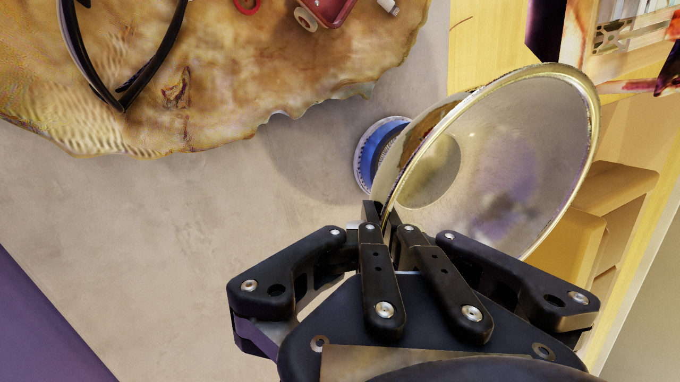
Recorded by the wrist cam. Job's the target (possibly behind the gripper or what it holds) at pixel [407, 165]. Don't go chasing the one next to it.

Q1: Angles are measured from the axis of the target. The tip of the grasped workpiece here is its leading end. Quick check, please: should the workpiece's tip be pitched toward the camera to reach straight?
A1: No
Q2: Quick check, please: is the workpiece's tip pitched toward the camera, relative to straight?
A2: Yes
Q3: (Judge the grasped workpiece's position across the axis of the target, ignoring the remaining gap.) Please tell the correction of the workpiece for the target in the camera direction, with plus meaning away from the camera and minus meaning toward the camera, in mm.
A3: +4.6 mm
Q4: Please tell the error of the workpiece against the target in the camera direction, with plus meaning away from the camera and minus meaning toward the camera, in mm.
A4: -4.6 mm
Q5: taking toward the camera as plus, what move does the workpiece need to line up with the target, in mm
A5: -4.6 mm
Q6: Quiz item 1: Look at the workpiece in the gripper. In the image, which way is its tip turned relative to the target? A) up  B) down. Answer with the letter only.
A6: A
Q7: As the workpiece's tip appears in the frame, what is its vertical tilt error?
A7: Tip tilted up
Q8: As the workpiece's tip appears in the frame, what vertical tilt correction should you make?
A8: Tip tilted down
